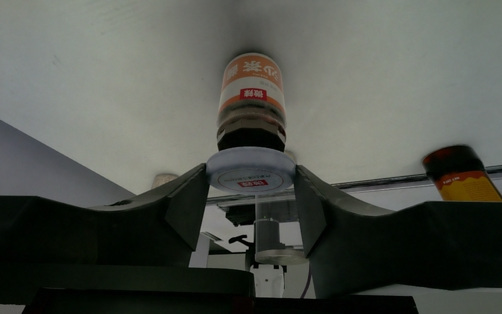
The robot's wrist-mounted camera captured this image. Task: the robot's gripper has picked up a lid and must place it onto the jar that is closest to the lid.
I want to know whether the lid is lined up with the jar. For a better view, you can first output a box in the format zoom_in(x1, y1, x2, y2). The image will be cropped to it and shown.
zoom_in(170, 80, 320, 230)
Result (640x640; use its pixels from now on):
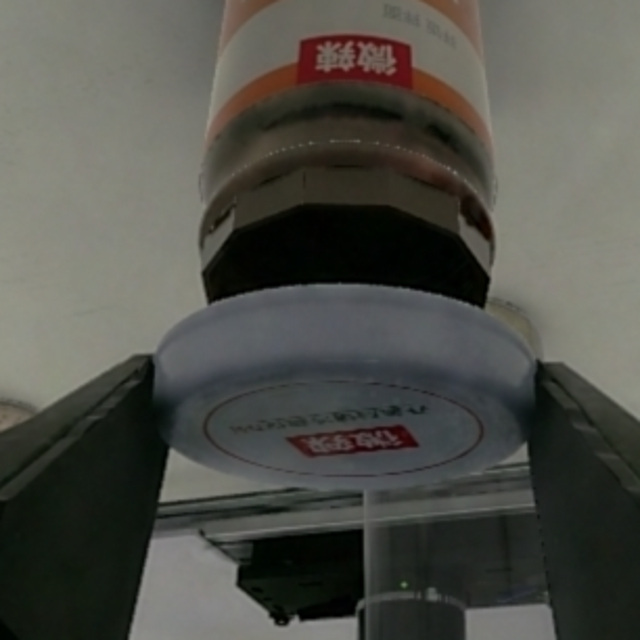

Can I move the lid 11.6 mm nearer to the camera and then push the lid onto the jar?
Not yet. That move goes the wrong way. Swing the lid's back end 8 degrees nearer to the camera, pivoting on its leading end. Move the lid 11.6 mm further from the camera. Then push it straight on.

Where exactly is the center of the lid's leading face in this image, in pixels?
(344, 373)

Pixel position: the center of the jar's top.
(345, 299)

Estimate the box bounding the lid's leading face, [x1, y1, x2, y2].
[154, 282, 535, 436]

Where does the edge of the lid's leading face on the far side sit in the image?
(342, 436)

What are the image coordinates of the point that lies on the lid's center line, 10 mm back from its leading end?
(343, 430)

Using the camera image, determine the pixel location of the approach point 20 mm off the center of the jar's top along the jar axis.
(343, 389)

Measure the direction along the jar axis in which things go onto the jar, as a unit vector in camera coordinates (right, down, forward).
[0.02, -0.83, 0.56]

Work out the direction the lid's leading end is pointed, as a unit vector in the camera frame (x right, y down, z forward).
[0.01, -0.90, 0.44]

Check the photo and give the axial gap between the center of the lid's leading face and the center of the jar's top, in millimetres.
23.9 mm

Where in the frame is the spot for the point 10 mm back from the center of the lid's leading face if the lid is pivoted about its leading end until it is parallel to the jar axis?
(343, 427)

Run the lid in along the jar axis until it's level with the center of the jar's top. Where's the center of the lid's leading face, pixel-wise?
(347, 261)

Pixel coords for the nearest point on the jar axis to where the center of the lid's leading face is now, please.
(342, 407)
